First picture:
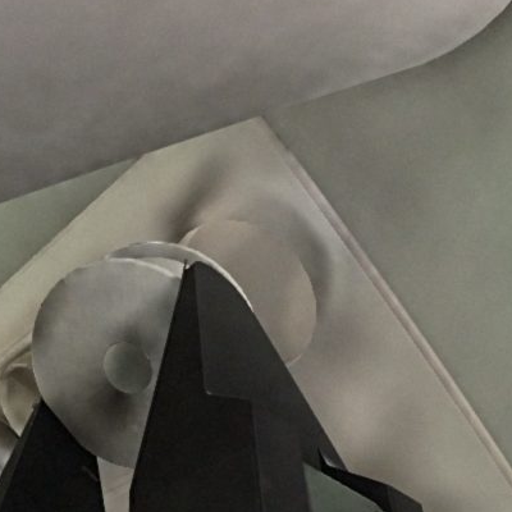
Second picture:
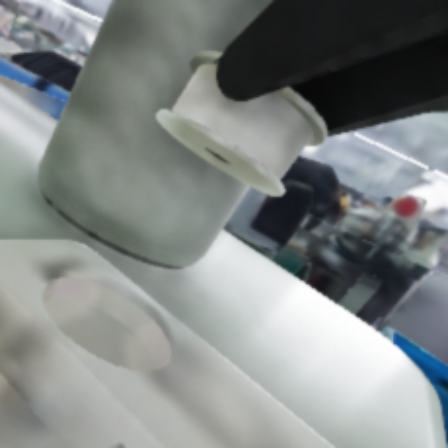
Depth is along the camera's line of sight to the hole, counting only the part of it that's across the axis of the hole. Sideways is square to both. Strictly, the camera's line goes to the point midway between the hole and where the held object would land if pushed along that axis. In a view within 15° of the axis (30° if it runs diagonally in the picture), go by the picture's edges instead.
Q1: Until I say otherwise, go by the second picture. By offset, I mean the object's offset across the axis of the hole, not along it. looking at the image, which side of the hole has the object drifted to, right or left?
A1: right
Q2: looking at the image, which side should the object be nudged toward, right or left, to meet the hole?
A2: left
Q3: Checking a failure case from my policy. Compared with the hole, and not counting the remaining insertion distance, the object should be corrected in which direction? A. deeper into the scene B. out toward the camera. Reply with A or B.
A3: B
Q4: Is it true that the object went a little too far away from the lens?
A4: Yes
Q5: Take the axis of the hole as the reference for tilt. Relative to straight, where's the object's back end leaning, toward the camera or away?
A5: It's leaning away from the camera.
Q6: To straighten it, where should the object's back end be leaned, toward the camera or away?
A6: It should be leaned toward the camera.
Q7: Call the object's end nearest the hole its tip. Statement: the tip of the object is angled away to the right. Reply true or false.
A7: false
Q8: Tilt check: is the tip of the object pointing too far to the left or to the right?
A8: left
